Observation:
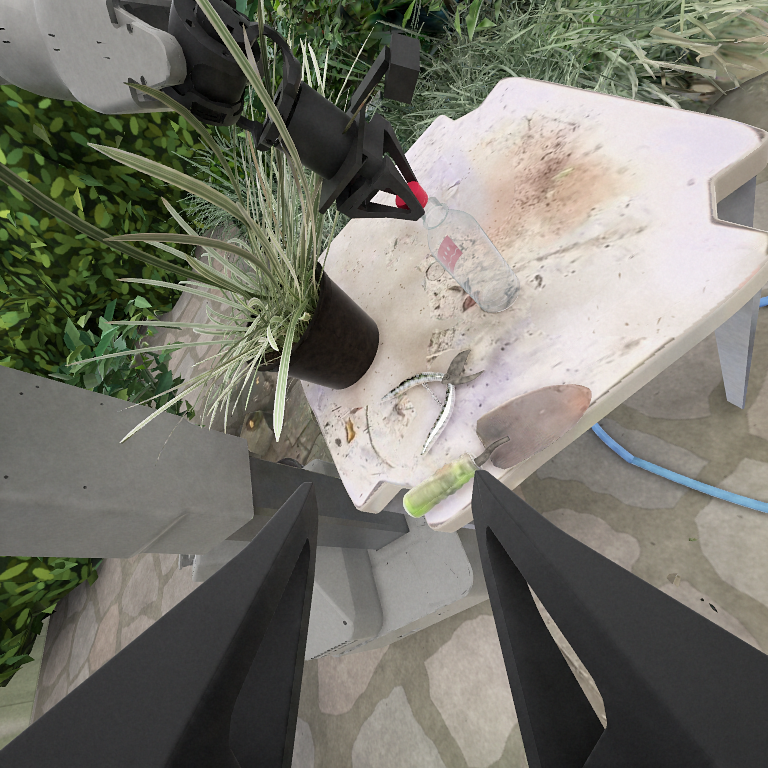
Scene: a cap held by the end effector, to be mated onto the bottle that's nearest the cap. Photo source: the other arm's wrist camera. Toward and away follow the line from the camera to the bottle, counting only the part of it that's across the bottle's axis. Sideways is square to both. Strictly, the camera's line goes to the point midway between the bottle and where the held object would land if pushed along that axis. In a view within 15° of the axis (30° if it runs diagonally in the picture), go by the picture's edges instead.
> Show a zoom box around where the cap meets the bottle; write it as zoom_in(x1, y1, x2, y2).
zoom_in(370, 150, 470, 250)
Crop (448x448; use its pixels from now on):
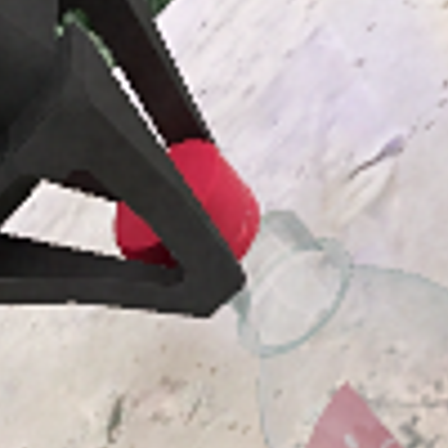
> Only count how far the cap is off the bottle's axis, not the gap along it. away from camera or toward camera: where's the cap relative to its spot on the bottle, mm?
away from camera, 5 mm
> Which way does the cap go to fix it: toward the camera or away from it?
Toward the camera, 5 mm.
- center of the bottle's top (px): (257,254)
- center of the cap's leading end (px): (205,245)
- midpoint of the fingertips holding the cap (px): (224,250)
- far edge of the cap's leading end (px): (182,217)
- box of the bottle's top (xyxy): [214, 209, 301, 299]
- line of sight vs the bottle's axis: 56°
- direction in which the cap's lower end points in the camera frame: [0.61, 0.35, 0.71]
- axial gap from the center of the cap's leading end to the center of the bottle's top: 9 mm
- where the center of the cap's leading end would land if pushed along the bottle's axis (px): (225,269)
